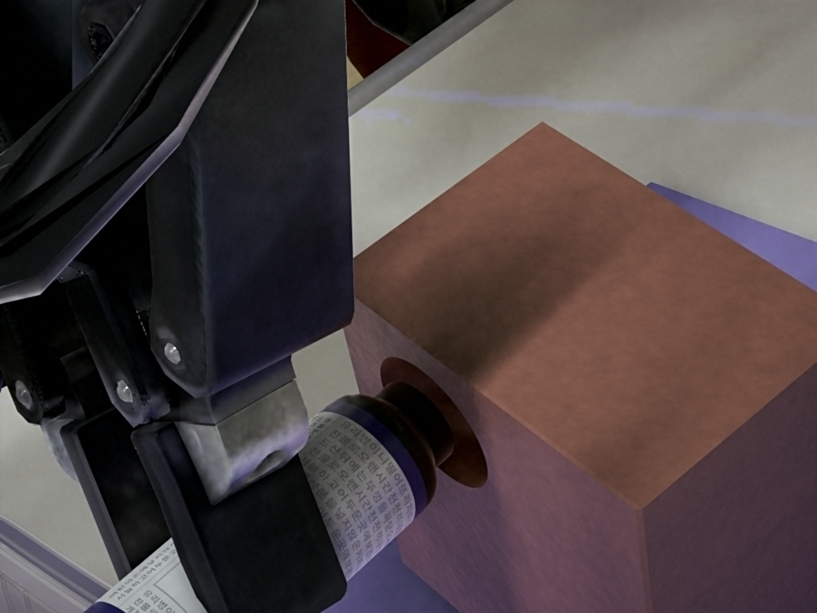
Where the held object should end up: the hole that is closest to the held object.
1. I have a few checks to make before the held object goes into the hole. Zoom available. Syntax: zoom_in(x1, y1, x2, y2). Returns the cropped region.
zoom_in(250, 240, 560, 550)
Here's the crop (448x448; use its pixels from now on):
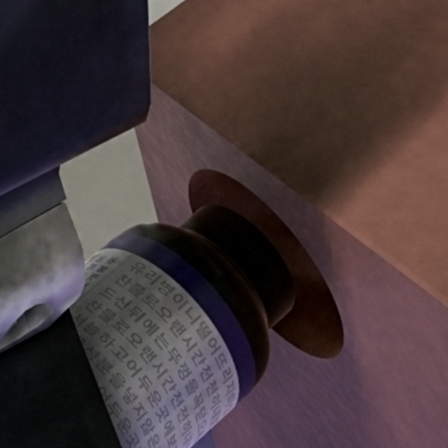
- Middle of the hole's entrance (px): (264, 264)
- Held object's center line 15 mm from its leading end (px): (156, 337)
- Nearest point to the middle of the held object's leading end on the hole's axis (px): (249, 276)
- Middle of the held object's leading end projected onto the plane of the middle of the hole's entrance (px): (258, 248)
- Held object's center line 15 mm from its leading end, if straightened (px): (147, 335)

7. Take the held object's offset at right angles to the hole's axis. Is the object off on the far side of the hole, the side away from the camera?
No

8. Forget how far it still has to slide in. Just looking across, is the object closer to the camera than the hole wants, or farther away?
closer

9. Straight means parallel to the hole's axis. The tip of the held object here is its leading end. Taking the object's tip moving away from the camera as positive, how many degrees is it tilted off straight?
7.6°

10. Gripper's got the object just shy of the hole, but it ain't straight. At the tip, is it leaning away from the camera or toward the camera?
Away

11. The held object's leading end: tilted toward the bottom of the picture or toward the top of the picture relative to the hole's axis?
Up
